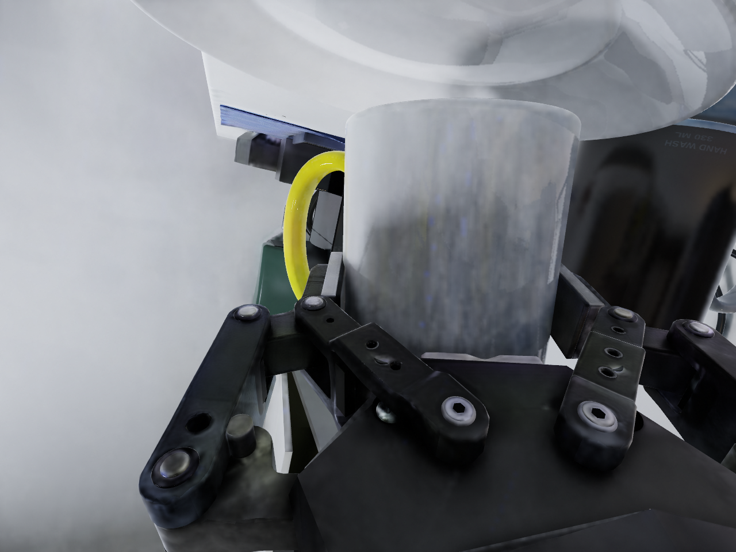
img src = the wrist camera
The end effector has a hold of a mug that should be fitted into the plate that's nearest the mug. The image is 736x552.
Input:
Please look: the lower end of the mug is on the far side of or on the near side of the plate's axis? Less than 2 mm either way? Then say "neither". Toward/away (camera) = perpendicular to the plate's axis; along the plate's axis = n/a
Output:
near side

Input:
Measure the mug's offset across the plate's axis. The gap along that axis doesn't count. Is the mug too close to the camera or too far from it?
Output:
Too close

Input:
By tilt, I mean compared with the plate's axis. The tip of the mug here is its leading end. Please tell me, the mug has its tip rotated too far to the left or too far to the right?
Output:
Too far to the left.

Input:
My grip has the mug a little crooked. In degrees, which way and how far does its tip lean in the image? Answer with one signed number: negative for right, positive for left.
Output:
10.2°
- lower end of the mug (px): (456, 123)
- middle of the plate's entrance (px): (402, 76)
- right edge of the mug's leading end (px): (570, 125)
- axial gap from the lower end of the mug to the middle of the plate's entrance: 12.9 mm
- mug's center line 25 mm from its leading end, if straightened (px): (439, 191)
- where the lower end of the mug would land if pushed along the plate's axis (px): (465, 85)
